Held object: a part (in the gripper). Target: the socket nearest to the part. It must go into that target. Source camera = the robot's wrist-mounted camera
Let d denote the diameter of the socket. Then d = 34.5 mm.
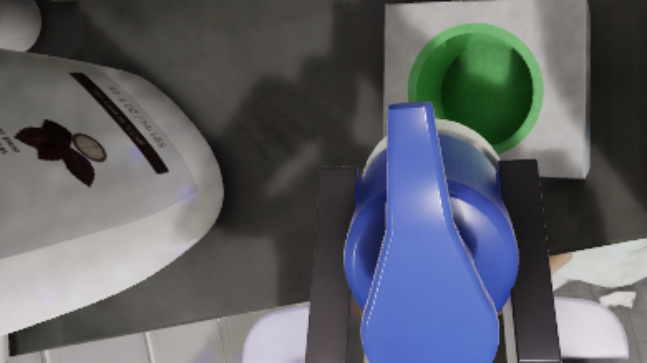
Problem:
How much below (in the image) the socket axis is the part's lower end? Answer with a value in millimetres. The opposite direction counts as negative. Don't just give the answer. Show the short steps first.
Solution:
Leading end at [434, 185], socket at [473, 90]
Gap along the axis ≈ 39.4 mm
Pushed straight in, it lands at [469, 171]
Its miss has a component of 80.8 px toward the bottom of the picture
Scale that way ≈ 3.43 px/mm
Offset = 80.8 / 3.43 = 23.6 mm
Final answer: 23.6
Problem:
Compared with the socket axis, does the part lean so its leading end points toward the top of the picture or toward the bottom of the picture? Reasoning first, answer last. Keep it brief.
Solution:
Leading end at [434, 185]
50 mm back along its center line: [433, 296]
If it were straight, that would be at [352, 216]
The difference has a component of 78.6 px toward the bottom of the picture
At about 6.33 px/mm, that's 78.6 / 6.33 = 12.4 mm
Its back end leans asin(12.4 / 50) = 14° that way, so its leading end points toward the top of the picture
Final answer: up
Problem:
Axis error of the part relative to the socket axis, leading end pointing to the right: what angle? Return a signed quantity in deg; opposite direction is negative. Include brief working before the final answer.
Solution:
Leading end at [434, 185]
50 mm back along its center line: [433, 296]
If it were straight, that would be at [352, 216]
The difference has a component of 74.5 px to the right
At about 6.0 px/mm, that's 74.5 / 6.0 = 12.4 mm
Its back end leans asin(12.4 / 50) = 14° that way, so its leading end points to the left
Final answer: -14
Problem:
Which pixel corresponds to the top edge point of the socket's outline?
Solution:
[473, 31]
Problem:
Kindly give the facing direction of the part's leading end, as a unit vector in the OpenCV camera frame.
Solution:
[0.03, -0.24, 0.97]
